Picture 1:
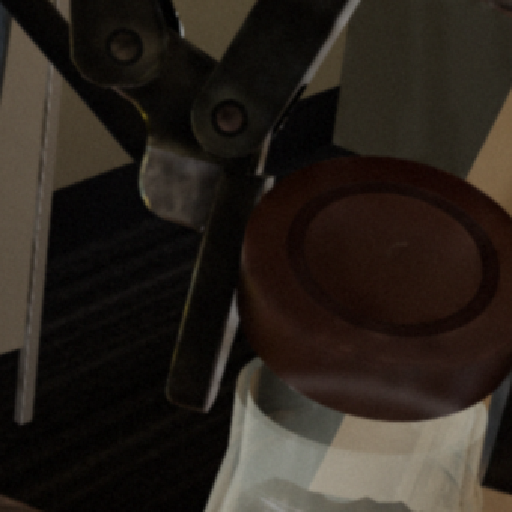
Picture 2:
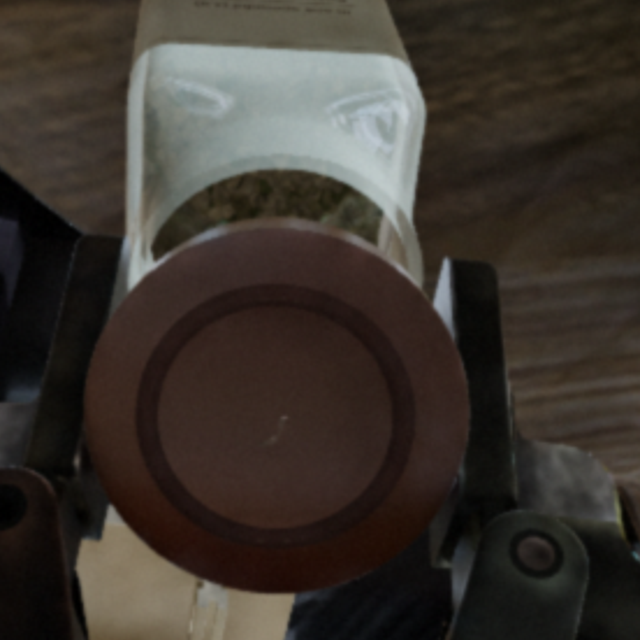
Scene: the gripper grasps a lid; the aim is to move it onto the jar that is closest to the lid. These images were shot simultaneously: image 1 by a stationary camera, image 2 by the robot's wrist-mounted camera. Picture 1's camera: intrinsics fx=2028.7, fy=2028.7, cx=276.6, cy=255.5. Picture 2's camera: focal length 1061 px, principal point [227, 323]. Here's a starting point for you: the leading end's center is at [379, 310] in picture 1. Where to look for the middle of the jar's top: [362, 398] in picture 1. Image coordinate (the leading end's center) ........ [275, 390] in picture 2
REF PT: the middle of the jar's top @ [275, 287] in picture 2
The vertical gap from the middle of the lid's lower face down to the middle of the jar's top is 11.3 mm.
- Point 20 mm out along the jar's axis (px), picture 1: [381, 278]
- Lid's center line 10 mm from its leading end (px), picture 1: [391, 266]
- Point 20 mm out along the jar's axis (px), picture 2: [284, 384]
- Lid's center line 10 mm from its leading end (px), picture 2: [274, 414]
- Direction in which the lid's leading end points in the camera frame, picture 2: [0.06, -0.22, 0.97]
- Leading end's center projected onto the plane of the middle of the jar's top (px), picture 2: [271, 336]
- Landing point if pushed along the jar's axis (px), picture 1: [368, 377]

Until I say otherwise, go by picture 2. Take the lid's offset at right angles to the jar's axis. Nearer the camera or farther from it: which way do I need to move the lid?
Nearer the camera.

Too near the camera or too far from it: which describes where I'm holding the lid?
Too far from it.

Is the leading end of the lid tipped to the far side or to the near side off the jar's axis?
Far side

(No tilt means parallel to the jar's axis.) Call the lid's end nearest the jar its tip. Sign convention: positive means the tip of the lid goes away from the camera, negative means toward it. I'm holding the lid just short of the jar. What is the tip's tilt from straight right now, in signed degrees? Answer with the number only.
23
